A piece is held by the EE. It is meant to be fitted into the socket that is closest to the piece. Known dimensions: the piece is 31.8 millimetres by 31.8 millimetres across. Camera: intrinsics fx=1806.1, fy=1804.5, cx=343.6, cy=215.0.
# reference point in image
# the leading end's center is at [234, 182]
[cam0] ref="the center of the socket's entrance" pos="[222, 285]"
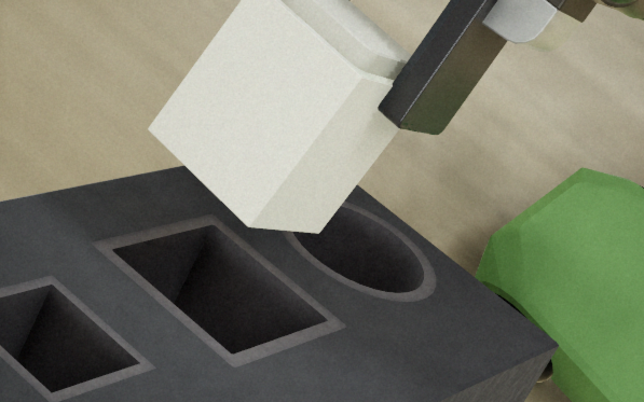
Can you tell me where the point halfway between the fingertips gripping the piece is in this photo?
[345, 68]
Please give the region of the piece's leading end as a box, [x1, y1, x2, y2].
[146, 129, 319, 234]
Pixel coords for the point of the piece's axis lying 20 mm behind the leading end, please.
[290, 108]
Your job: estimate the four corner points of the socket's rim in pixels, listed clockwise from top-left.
[111, 249], [213, 224], [328, 320], [232, 354]
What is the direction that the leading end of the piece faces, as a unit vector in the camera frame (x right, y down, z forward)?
[-0.59, 0.77, 0.25]
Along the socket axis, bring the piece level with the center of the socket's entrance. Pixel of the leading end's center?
[188, 275]
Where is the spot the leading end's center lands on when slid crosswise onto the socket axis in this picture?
[269, 194]
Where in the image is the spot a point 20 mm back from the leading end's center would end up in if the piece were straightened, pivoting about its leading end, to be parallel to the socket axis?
[274, 104]
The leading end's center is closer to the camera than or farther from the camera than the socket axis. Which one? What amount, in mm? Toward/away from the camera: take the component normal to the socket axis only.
3 mm closer
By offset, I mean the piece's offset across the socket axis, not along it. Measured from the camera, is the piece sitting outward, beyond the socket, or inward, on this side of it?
Inward
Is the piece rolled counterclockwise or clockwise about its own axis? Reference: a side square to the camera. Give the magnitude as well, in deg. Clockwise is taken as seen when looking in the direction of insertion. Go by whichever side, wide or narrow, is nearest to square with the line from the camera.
26° clockwise
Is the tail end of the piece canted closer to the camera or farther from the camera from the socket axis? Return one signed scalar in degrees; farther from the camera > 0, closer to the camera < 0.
10
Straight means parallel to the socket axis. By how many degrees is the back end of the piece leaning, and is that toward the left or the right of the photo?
10°, toward the right.
